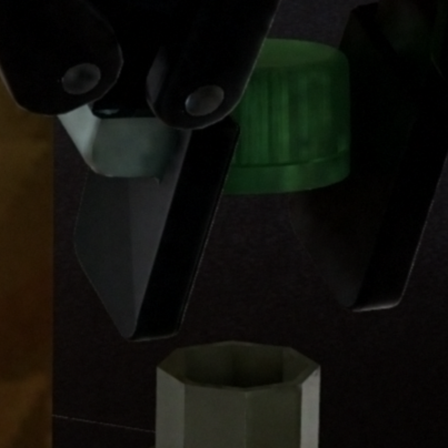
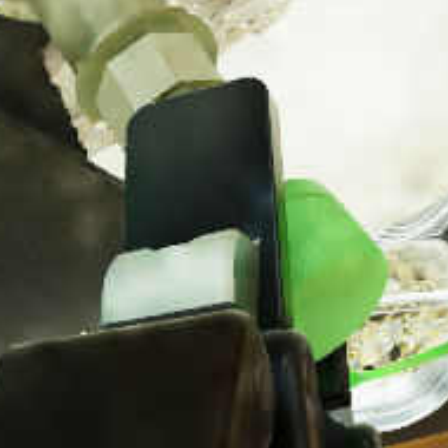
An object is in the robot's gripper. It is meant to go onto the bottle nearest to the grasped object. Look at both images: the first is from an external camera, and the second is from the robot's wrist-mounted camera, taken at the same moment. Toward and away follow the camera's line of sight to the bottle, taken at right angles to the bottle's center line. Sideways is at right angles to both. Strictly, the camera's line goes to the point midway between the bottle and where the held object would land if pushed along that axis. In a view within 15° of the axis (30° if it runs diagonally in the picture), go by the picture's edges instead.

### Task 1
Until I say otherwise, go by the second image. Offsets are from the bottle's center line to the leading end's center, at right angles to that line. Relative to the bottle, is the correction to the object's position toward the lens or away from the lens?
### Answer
Toward the lens
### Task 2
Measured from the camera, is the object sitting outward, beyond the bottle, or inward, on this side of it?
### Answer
Outward
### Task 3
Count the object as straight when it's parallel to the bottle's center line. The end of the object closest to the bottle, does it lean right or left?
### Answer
It leans left.
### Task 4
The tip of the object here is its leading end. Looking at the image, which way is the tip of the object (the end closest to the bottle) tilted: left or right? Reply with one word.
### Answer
left
